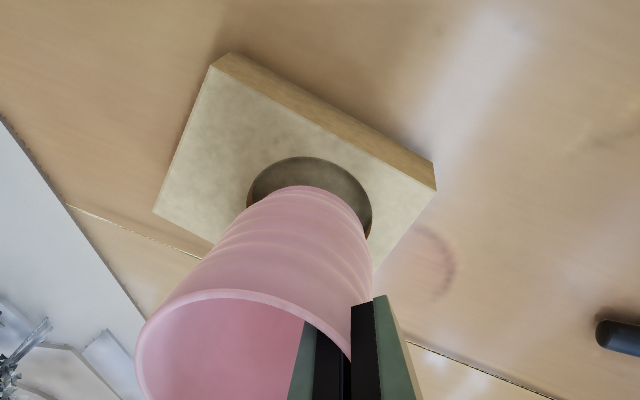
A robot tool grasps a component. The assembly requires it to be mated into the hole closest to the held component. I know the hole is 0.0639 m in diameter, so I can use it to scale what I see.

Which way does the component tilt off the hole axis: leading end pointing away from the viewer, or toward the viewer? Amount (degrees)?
2 deg away

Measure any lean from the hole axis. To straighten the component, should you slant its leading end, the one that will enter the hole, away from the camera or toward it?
toward

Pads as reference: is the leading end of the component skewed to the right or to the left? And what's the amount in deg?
7 deg right

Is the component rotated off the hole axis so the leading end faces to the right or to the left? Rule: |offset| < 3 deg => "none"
none

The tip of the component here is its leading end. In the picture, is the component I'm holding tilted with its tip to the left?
No

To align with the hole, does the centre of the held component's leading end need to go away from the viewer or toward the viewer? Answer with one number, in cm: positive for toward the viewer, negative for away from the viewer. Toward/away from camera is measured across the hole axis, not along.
1.14
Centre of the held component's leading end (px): (306, 237)
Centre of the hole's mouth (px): (308, 215)
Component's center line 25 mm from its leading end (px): (296, 265)
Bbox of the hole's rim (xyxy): [246, 156, 372, 267]
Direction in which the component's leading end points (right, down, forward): [0.17, -0.43, 0.89]
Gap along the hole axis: 0.27 cm
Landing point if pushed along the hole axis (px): (307, 235)
